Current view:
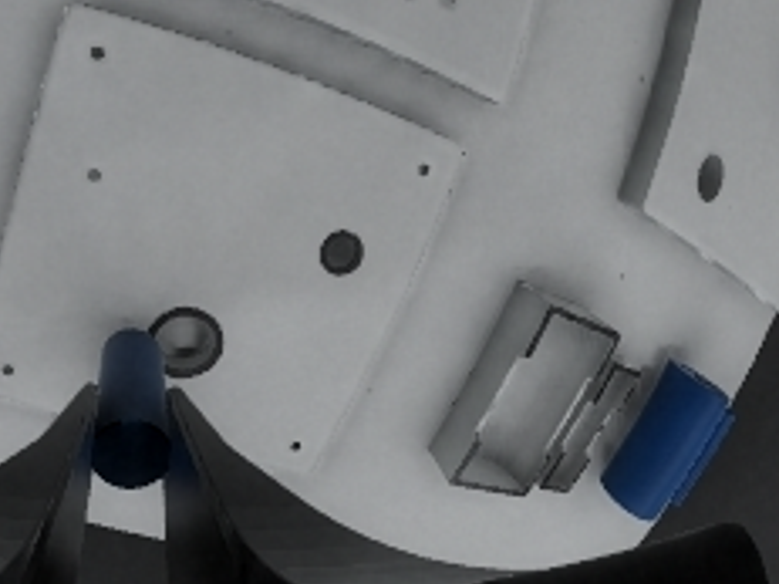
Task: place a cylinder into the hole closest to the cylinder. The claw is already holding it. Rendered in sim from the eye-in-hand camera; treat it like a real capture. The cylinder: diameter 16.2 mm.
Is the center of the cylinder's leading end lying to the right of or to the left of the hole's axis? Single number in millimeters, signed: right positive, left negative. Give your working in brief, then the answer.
Leading end at (131, 356), hole at (184, 344)
Gap along the axis ≈ 5.8 mm
Pushed straight in, it lands at (132, 346)
Its miss has a component of 52.8 px left
Scale that way ≈ 3.65 px/mm
Offset = 52.8 / 3.65 = 14.5 mm
Answer: -14.5

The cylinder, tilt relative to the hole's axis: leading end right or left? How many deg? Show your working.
Leading end at (131, 356)
30 mm back along its center line: (131, 408)
If it were straight, that would be at (131, 419)
The difference has a component of 1.2 px right
At about 4.51 px/mm, that's 1.2 / 4.51 = 0.3 mm
Its back end leans asin(0.3 / 30) = 1° that way, so its leading end points left
Answer: 1° left

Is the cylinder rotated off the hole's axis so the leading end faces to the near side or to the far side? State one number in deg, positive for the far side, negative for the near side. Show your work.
Leading end at (131, 356)
30 mm back along its center line: (131, 408)
If it were straight, that would be at (131, 419)
The difference has a component of 10.5 px to the near side
At about 3.73 px/mm, that's 10.5 / 3.73 = 2.8 mm
Its back end leans asin(2.8 / 30) = 5° that way, so its leading end points to the far side
Answer: +5

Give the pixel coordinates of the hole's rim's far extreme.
(186, 371)

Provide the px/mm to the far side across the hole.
3.2

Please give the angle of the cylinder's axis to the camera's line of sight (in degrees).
23
